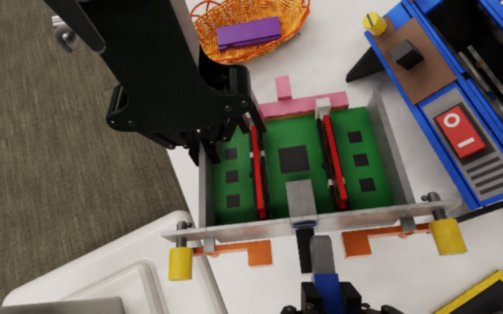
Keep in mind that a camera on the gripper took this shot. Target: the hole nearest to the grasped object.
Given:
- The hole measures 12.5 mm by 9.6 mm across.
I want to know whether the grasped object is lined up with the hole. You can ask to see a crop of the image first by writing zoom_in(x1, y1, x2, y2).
zoom_in(280, 194, 400, 314)
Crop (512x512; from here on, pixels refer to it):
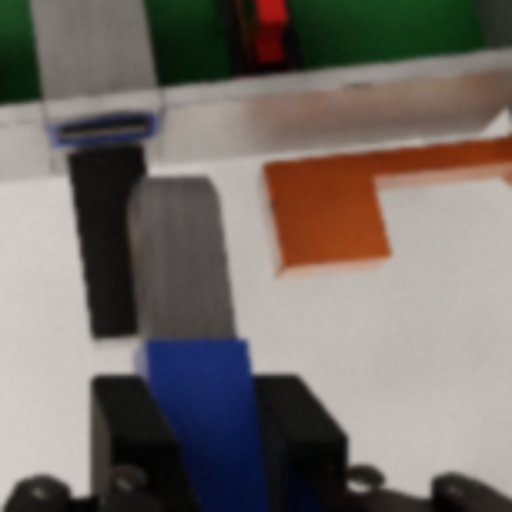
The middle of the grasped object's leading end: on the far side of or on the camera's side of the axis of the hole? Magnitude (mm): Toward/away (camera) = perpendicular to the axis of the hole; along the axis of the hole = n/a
2.0 mm to the far side
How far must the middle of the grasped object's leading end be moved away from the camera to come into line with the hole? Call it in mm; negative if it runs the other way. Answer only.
-2.0
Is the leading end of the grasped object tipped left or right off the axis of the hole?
Right
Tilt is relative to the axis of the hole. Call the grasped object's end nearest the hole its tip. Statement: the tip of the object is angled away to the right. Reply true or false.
true
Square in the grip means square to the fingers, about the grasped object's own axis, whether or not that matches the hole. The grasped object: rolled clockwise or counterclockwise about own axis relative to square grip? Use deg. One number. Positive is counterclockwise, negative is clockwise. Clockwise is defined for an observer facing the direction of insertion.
0
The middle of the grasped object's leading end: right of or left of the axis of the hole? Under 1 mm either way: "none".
Right
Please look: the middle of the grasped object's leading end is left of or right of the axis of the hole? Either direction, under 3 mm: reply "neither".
Right
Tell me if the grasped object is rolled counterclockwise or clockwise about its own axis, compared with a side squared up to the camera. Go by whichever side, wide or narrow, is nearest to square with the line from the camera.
Clockwise
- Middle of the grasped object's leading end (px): [169, 181]
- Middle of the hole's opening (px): [105, 131]
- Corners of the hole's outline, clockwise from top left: [60, 127], [149, 117], [148, 134], [62, 143]
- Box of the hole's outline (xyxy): [60, 117, 149, 143]
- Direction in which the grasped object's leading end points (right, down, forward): [-0.01, -0.88, 0.48]
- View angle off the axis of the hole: 76 deg
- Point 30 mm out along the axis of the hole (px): [135, 342]
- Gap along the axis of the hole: 8.1 mm
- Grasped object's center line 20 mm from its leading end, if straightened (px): [193, 323]
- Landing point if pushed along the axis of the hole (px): [161, 127]
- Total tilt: 4 deg
